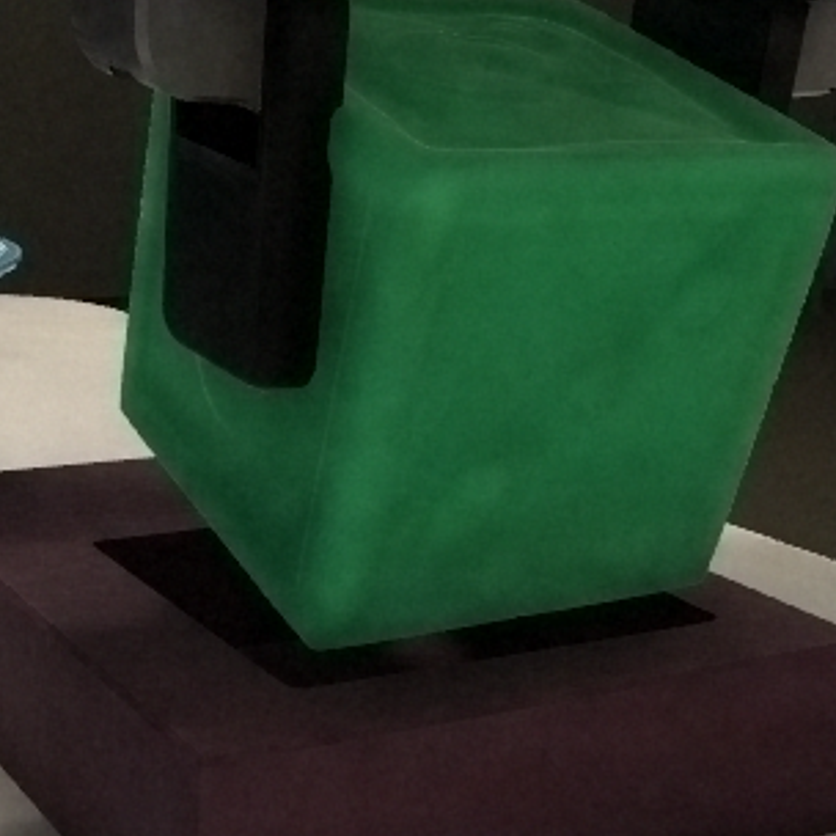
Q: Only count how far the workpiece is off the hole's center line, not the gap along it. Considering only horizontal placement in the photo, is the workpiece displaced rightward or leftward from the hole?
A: It's displaced rightward.
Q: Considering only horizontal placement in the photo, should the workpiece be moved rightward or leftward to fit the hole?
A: It should be moved leftward.
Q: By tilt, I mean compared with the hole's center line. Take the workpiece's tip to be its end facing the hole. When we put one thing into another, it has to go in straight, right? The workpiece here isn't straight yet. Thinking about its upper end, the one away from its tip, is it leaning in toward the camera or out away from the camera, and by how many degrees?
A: In toward the camera, 15 degrees.
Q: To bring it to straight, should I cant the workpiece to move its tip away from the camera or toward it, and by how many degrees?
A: Tip toward the camera, 15°
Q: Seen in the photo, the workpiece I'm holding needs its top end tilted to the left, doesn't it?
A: Yes
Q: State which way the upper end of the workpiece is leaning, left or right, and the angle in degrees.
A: Right, 8 degrees
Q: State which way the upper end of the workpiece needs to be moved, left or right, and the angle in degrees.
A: Left, 8 degrees
